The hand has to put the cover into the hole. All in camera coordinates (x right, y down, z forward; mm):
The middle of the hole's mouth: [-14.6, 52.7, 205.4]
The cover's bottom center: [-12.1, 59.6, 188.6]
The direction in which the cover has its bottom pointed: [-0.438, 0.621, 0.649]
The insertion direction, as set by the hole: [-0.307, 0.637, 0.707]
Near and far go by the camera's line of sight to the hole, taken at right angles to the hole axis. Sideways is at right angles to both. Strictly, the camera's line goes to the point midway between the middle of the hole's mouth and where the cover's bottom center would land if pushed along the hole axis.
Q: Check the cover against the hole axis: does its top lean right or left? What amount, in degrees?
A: 7° right
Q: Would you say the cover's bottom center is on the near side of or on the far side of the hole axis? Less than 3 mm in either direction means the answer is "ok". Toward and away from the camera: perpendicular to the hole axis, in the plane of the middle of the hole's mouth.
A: near side
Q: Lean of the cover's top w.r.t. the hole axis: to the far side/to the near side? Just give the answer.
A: far side
